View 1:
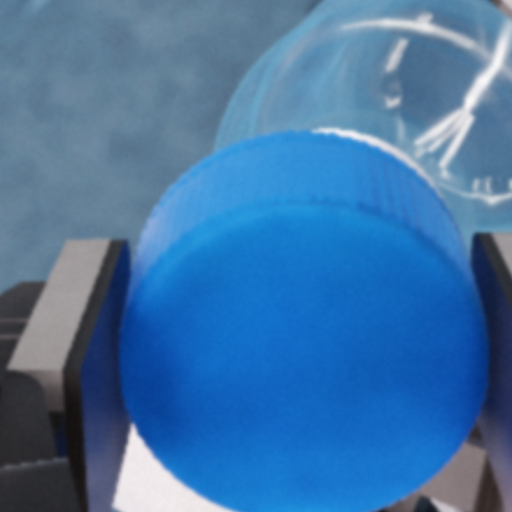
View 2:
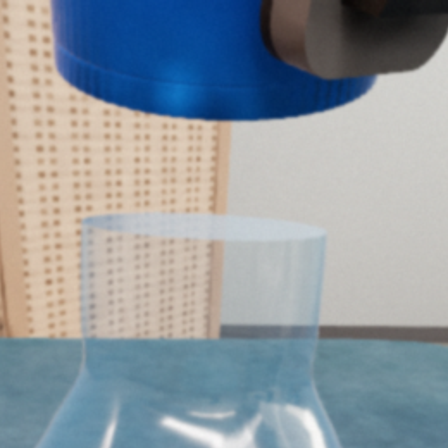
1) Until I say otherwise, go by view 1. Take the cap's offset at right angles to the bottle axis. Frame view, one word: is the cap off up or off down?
up

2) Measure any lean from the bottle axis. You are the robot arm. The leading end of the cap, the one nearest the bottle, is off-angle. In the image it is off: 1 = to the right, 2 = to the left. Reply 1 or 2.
2

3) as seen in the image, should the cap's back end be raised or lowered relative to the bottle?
it should be raised.

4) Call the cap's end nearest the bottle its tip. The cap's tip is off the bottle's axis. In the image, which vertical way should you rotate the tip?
Down
